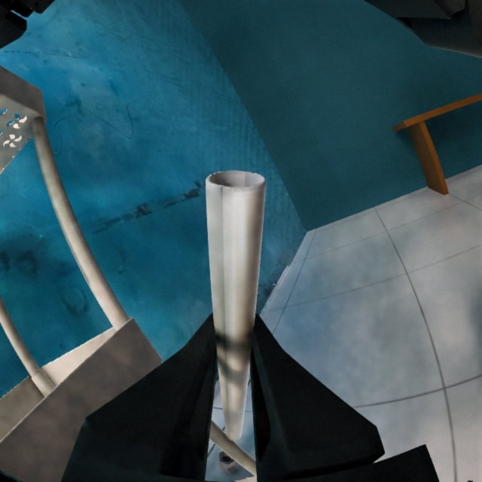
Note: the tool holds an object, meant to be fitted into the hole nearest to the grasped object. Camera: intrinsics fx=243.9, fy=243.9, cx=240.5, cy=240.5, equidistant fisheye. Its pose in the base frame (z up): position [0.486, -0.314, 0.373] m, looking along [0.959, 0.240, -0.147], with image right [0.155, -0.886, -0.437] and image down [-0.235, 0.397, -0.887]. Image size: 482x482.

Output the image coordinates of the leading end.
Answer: (233, 434)

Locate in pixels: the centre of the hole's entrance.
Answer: (227, 456)

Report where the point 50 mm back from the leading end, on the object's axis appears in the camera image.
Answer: (233, 421)

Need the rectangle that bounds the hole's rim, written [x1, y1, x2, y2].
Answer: [221, 451, 233, 461]

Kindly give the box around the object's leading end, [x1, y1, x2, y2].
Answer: [226, 427, 241, 440]

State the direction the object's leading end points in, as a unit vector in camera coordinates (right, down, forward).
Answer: [-0.02, 0.85, 0.53]

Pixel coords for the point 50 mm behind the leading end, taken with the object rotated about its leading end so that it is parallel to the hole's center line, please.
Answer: (237, 416)

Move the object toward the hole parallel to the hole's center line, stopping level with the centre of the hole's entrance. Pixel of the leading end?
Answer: (227, 461)

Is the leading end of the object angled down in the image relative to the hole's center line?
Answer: no

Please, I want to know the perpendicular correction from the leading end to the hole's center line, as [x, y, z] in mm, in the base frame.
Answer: [8.7, 0.3, 2.2]

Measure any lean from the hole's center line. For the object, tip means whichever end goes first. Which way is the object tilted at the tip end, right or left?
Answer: Right

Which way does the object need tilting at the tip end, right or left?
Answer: Left

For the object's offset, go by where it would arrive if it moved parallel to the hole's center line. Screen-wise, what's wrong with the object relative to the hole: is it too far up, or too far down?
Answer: It's too far down on the screen.

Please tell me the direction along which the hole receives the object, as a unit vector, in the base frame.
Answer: [0.19, 0.54, -0.82]

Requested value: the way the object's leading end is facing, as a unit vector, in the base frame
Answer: [0.30, 0.48, -0.82]

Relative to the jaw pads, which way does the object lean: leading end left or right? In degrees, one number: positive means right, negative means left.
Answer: 0
